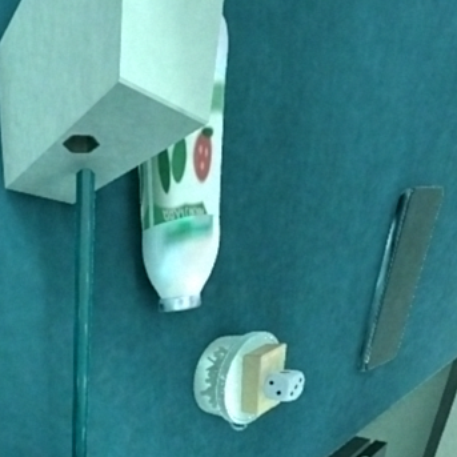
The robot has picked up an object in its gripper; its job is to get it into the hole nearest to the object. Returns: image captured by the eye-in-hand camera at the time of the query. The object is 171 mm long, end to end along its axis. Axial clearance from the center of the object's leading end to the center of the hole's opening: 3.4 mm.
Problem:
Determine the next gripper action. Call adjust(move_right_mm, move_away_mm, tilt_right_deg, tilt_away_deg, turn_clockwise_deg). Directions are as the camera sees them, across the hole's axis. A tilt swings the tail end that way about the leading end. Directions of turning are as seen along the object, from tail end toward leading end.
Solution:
adjust(-1.7, -11.6, 1, 5, 0)
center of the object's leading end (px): [85, 172]
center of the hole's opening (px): [81, 144]
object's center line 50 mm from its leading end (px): [82, 316]
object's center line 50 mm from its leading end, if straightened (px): [85, 317]
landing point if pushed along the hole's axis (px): [85, 161]
